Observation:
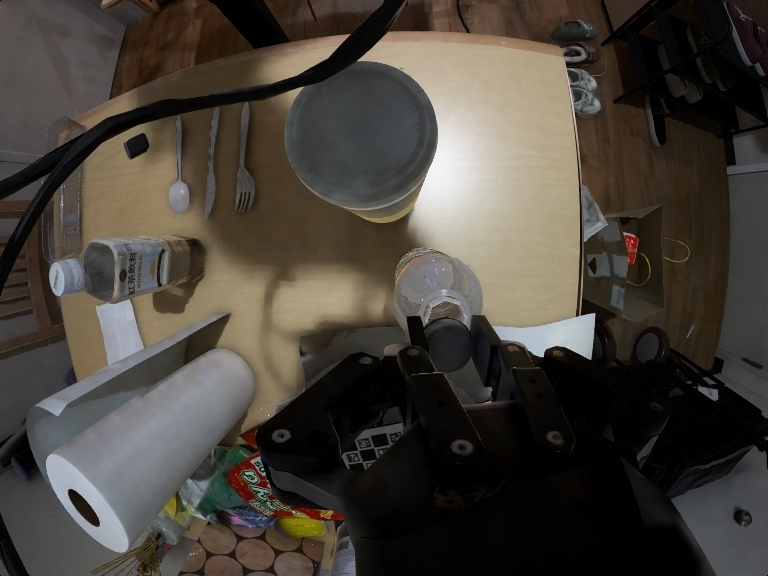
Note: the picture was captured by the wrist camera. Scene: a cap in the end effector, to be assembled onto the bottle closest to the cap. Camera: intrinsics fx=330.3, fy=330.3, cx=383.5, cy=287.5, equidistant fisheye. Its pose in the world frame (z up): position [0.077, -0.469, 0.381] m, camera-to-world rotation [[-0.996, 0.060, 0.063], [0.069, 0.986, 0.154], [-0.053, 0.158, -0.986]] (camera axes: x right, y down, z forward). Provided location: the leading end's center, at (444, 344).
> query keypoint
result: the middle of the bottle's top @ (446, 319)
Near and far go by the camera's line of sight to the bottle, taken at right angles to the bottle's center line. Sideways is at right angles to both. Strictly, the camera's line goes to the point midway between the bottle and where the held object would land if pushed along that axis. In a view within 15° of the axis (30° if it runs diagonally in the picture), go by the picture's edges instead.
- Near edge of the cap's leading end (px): (433, 319)
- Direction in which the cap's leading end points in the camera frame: [0.00, -0.06, 1.00]
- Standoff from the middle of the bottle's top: 18 mm
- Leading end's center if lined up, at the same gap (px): (450, 327)
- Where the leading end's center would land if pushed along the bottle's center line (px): (440, 334)
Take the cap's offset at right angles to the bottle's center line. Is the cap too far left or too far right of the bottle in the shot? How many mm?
Left, 7 mm
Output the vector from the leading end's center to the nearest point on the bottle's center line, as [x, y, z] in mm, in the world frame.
[-3.6, -9.0, 0.0]
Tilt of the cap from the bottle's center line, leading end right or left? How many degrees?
Left, 5°
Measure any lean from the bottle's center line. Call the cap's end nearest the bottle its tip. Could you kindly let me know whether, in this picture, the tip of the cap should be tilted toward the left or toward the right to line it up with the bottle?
The tip should be tilted toward the right.
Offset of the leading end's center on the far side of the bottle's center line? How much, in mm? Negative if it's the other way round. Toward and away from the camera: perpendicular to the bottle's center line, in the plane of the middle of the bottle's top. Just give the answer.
7
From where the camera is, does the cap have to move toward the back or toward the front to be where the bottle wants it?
front
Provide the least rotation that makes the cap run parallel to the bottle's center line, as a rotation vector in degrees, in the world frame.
[-6, 3, 0]
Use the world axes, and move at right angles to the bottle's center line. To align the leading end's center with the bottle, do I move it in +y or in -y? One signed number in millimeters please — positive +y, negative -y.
-9
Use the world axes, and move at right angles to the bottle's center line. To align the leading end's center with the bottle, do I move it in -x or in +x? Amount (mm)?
-x, 4 mm
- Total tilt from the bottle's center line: 7°
